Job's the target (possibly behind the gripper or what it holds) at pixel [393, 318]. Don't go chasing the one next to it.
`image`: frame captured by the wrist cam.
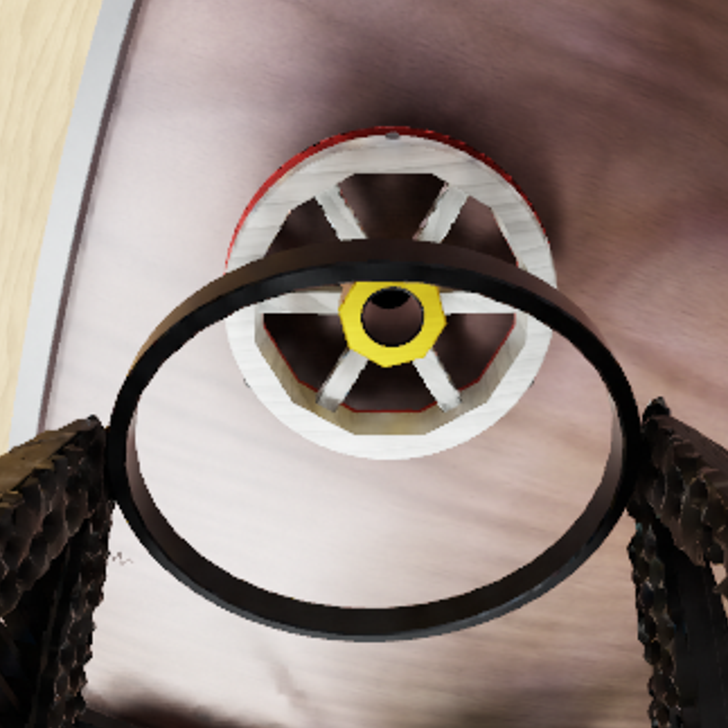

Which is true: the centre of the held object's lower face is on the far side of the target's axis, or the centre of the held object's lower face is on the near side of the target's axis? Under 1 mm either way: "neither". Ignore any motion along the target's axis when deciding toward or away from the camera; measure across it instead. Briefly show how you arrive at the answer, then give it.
Leading end at (374, 469), target at (393, 318)
Gap along the axis ≈ 39.8 mm
Pushed straight on, it lands at (372, 368)
Its miss has a component of 48.4 px to the far side
Scale that way ≈ 5.0 px/mm
Offset = 48.4 / 5.0 = 9.7 mm
Answer: far side
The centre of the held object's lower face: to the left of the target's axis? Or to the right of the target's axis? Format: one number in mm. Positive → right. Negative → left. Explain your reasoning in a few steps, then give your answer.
Leading end at (374, 469), target at (393, 318)
Gap along the axis ≈ 39.8 mm
Pushed straight on, it lands at (372, 368)
Its miss has a component of 23.4 px left
Scale that way ≈ 5.34 px/mm
Offset = 23.4 / 5.34 = 4.4 mm
Answer: -4.4
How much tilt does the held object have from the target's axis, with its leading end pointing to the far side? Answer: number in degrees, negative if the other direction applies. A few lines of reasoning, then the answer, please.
If it were straight, the held object would be seen about 29° from end-on
It's seen about 44° from end-on
Its tail end leans 44 - 29 = 15° to the far side, so its leading end points to the near side
Answer: -15
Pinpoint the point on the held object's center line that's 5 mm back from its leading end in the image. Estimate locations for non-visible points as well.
(375, 495)
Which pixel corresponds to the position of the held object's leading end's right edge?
(627, 444)
